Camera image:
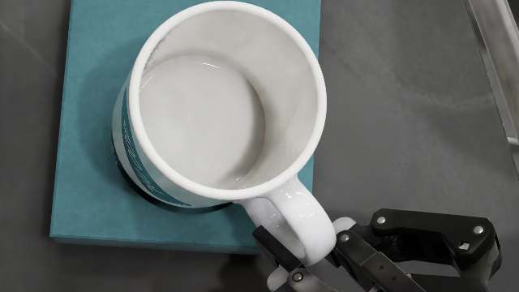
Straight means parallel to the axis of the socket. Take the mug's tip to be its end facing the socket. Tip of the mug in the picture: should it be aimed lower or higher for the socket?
lower
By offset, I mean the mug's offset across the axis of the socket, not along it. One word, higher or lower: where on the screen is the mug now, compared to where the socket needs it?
higher
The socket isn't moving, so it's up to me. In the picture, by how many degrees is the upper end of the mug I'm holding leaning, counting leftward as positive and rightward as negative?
-9°
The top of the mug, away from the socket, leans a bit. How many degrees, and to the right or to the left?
9° to the right
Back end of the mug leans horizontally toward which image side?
Right
